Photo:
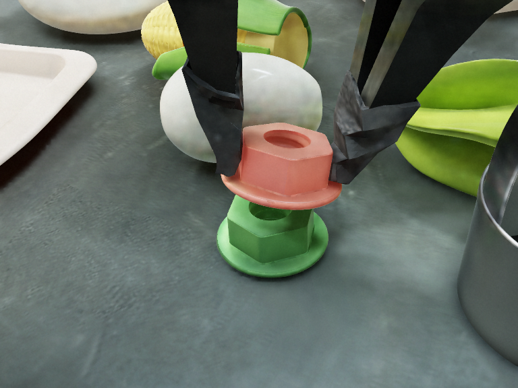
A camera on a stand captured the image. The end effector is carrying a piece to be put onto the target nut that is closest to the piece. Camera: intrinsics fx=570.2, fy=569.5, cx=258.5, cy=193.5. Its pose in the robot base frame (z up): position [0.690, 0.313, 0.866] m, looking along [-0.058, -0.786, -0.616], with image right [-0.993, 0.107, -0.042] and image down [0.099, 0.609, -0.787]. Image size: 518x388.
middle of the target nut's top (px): [270, 206]
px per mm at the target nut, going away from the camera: 2.1
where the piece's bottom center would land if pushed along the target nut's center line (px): [281, 207]
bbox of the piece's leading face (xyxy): [220, 156, 341, 211]
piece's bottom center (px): [280, 181]
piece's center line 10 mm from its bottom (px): [285, 149]

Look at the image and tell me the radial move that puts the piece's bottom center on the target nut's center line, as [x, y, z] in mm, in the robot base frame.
[3.0, -0.9, 0.0]

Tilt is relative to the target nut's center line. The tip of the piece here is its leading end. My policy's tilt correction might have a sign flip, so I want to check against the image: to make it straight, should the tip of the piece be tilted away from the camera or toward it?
The tip should be tilted away from the camera.

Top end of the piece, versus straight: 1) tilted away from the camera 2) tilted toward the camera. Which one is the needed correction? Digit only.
2

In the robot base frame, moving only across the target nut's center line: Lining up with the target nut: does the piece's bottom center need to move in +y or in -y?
-y

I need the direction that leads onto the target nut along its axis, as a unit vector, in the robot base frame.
[0.00, 0.00, -1.00]
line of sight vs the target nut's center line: 51 degrees

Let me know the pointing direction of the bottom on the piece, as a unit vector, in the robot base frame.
[0.17, 0.17, -0.97]

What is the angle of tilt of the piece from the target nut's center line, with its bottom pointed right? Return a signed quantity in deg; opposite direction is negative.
-9

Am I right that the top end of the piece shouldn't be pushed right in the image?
Yes
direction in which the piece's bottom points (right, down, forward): [-0.11, 0.88, 0.46]
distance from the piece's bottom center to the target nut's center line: 3.2 mm
